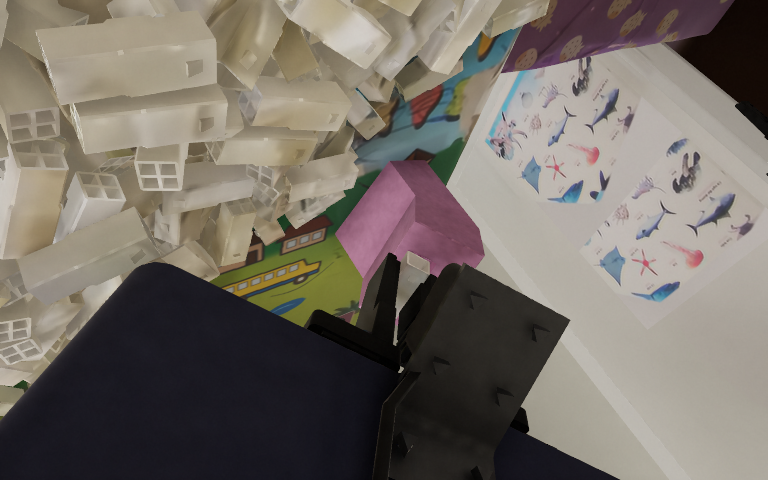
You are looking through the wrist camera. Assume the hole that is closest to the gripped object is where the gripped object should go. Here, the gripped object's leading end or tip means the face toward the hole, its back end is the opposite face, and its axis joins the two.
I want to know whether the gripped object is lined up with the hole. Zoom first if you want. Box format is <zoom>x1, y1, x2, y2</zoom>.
<zoom>290, 100, 520, 330</zoom>
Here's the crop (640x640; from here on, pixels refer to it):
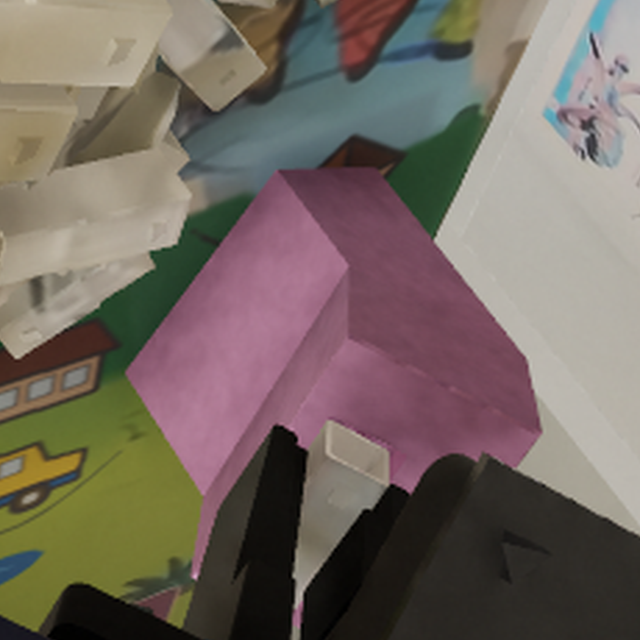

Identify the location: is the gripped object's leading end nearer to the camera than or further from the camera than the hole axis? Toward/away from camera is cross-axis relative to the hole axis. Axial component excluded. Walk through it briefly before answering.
Leading end at x=310, y=503, hole at x=320, y=507
Gap along the axis ≈ 20.7 mm
Pushed straight in, it lands at x=313, y=428
Its miss has a component of 79.2 px nearer to the camera
Scale that way ≈ 5.55 px/mm
Offset = 79.2 / 5.55 = 14.3 mm
So: nearer

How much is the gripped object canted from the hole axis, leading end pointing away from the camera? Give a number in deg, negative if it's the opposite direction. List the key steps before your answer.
Leading end at x=310, y=503
10 mm back along its center line: x=307, y=544
If it were straight, that would be at x=308, y=545
The difference has a component of 0.9 px nearer to the camera
At about 6.2 px/mm, that's 0.9 / 6.2 = 0.1 mm
Its back end leans asin(0.1 / 10) = 1° that way, so its leading end points further from the camera
So: +1

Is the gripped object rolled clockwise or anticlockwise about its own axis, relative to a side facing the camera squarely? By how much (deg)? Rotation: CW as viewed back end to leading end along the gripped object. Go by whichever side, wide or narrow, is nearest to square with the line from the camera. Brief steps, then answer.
Across its leading end, its midline runs from x=279, y=488 to x=339, y=519
Square to the camera, that would run from x=275, y=501 to x=344, y=506
So it's rolled about 27° clockwise
So: clockwise, 27°

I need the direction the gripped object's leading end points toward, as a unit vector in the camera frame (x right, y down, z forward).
[0.07, -0.47, 0.88]

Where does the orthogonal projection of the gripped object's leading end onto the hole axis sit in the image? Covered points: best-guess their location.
x=317, y=587
